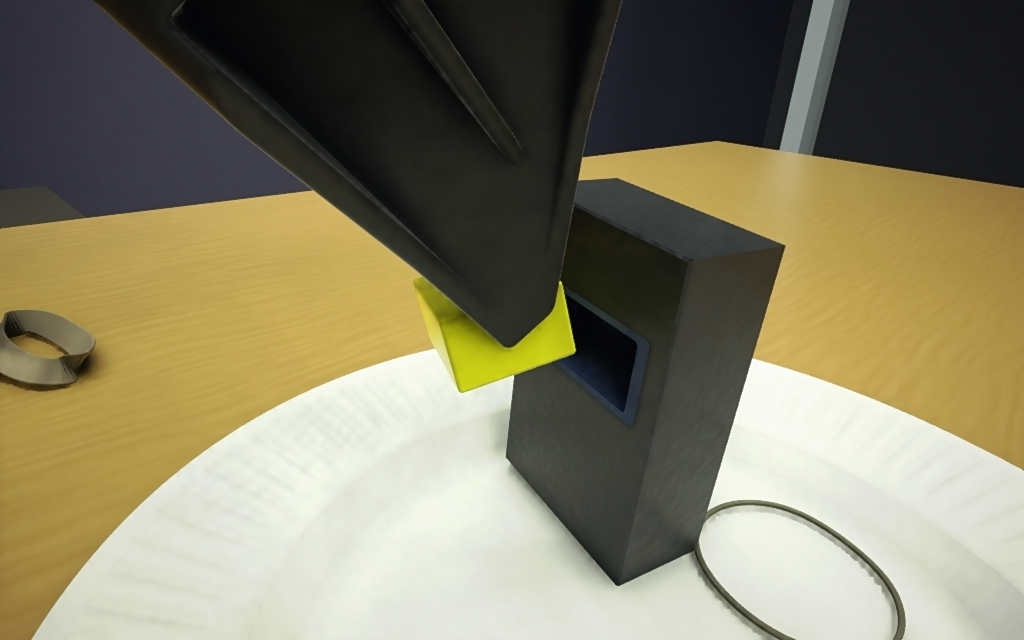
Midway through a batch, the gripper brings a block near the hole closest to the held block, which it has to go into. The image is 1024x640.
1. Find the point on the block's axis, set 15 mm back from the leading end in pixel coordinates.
(478, 317)

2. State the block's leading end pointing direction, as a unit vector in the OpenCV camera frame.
[0.93, -0.31, 0.20]

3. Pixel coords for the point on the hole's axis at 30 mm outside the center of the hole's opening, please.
(464, 371)

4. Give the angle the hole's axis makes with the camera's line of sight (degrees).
54.6

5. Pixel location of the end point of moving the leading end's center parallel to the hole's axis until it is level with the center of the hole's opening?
(573, 291)

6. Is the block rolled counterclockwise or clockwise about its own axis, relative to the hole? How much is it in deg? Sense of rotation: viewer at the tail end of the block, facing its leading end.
10.5° counterclockwise

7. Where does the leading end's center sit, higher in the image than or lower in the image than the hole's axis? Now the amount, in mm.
12.1 mm higher

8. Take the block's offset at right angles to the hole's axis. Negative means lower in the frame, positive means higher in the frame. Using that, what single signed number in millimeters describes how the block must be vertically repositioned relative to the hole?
-12.1 mm

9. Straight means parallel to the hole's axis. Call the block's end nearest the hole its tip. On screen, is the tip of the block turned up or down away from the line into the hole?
up

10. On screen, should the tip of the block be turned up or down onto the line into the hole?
down

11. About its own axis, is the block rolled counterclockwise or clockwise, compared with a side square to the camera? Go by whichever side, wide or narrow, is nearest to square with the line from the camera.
Clockwise

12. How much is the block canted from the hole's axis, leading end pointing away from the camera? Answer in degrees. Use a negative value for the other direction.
-17.8

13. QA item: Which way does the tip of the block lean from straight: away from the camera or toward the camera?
The tip leans 17.8° toward the camera.
